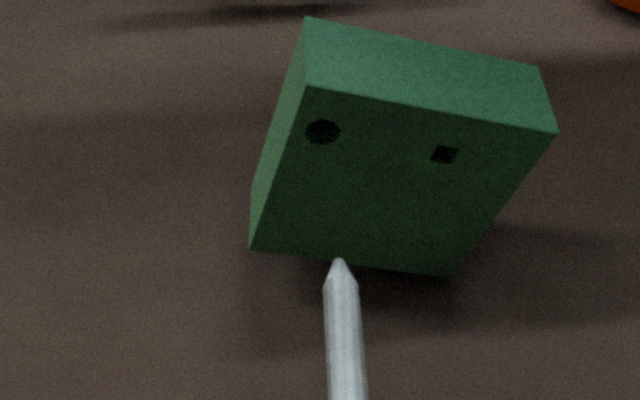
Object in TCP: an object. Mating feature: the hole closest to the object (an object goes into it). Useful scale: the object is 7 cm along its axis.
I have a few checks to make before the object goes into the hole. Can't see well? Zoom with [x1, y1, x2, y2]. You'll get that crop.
[140, 20, 520, 400]
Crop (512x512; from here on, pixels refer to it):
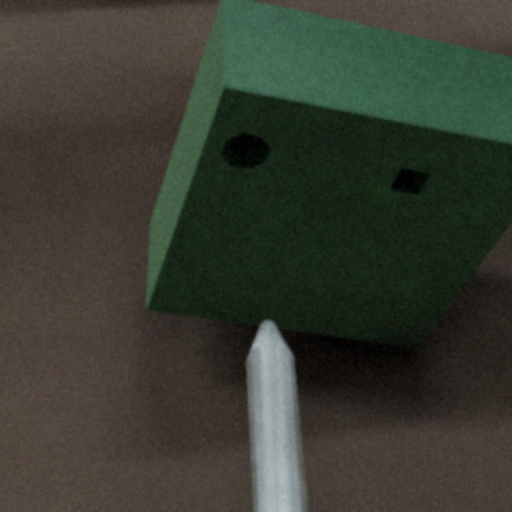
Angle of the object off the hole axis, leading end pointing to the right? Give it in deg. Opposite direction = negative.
-1
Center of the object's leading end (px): [267, 323]
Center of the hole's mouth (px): [245, 151]
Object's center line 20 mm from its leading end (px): [275, 429]
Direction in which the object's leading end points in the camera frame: [-0.04, -0.72, 0.69]
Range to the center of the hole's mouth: 18.2 cm
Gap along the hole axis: 39 mm
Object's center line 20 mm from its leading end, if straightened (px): [272, 434]
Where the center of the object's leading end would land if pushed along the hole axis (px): [258, 152]
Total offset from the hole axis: 2 mm
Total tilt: 4°
